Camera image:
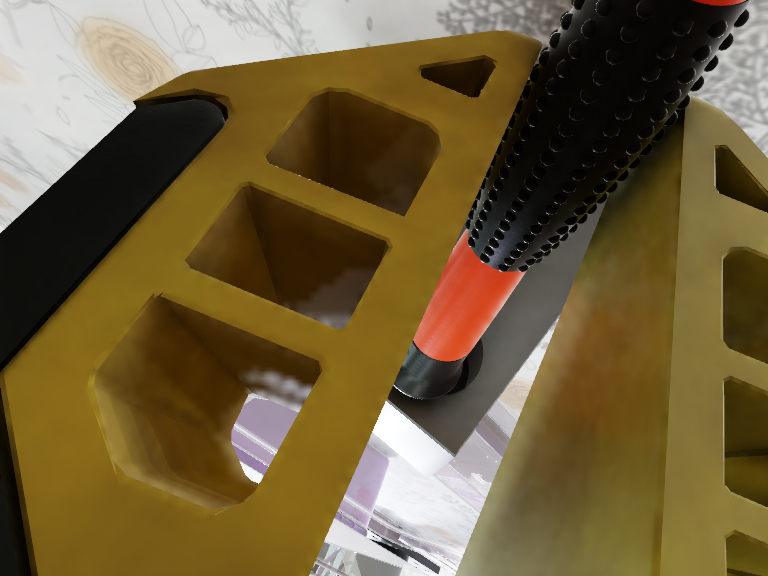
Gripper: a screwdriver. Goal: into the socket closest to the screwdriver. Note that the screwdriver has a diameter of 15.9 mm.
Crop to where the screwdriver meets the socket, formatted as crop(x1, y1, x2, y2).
crop(260, 200, 530, 470)
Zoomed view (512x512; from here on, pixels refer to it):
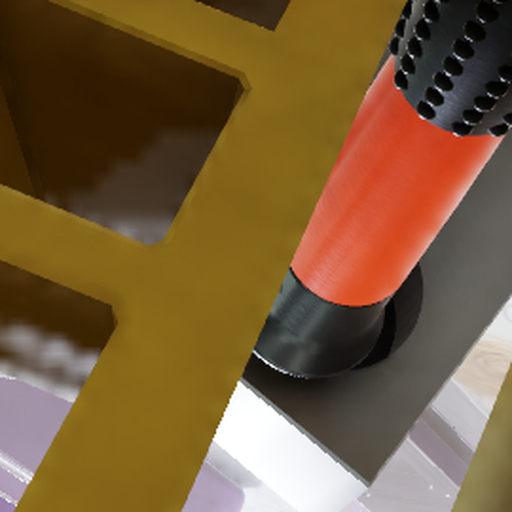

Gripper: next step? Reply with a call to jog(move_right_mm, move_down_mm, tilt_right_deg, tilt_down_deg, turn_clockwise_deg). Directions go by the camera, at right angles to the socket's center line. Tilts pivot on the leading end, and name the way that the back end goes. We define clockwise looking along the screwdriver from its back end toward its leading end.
jog(3.4, -3.6, -2, 2, 0)
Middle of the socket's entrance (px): [333, 280]
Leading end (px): [305, 307]
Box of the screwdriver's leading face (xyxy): [230, 237, 379, 381]
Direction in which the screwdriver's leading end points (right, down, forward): [-0.18, 0.44, 0.88]
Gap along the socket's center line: 1.4 mm
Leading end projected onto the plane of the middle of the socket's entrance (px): [302, 312]
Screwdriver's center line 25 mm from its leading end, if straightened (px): [359, 218]
